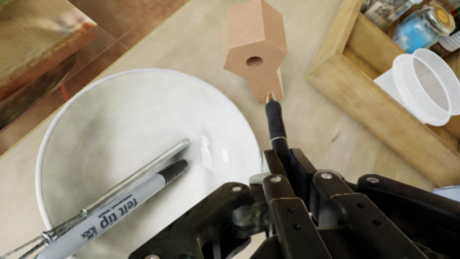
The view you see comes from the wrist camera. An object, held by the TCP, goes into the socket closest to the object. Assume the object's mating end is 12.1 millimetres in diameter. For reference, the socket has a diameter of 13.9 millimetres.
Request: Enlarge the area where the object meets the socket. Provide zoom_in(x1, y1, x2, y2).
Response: zoom_in(200, 40, 320, 160)
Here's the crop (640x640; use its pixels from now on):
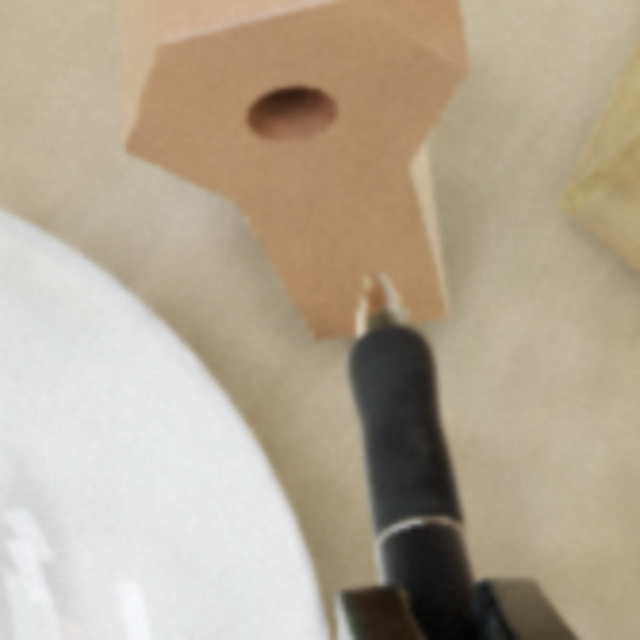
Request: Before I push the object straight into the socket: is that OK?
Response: Not yet. Tilt the object's rear end 2° to the left and 16° further from the camera, pivoting on its leading end. Shift the object 9.7 mm to the left and 2.1 mm further from the camera. Then push it straight in.
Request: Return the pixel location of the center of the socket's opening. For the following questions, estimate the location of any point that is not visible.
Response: (291, 114)
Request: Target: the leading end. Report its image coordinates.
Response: (375, 277)
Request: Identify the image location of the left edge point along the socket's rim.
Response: (246, 121)
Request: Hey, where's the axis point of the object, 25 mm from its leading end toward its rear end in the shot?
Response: (398, 411)
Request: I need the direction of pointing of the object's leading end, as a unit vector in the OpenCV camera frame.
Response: [-0.03, -0.79, 0.61]
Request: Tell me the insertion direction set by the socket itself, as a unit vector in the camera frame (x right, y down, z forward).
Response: [-0.04, -0.93, 0.37]
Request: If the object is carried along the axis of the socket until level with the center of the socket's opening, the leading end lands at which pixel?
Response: (355, 98)
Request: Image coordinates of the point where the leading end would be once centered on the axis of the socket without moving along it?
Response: (308, 292)
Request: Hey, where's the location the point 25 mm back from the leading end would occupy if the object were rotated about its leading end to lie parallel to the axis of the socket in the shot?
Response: (393, 439)
